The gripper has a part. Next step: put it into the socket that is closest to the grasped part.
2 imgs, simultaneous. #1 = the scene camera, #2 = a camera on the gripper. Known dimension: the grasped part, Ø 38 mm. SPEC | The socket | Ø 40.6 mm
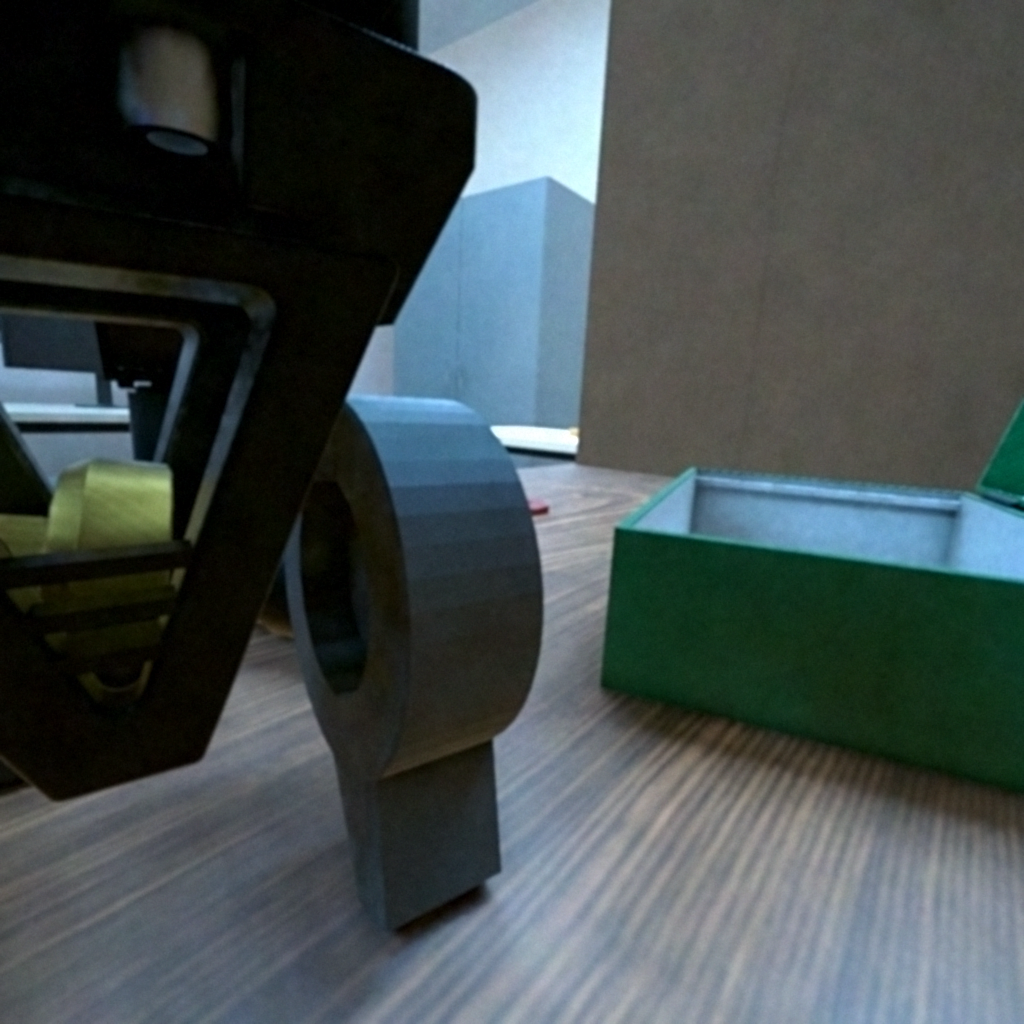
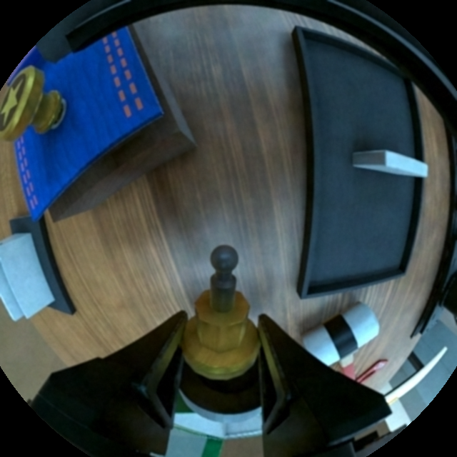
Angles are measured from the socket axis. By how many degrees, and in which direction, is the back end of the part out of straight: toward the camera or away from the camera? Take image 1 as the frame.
2°, toward the camera

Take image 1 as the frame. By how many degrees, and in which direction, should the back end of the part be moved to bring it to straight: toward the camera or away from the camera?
2°, away from the camera

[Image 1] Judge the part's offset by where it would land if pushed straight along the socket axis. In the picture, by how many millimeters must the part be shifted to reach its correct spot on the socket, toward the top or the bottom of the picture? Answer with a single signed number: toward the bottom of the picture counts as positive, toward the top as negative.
+2 mm

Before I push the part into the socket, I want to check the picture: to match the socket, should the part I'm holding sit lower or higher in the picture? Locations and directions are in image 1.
lower

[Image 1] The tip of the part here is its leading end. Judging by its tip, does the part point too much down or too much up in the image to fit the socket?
down

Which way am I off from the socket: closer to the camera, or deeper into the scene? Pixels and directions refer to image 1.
Closer to the camera.
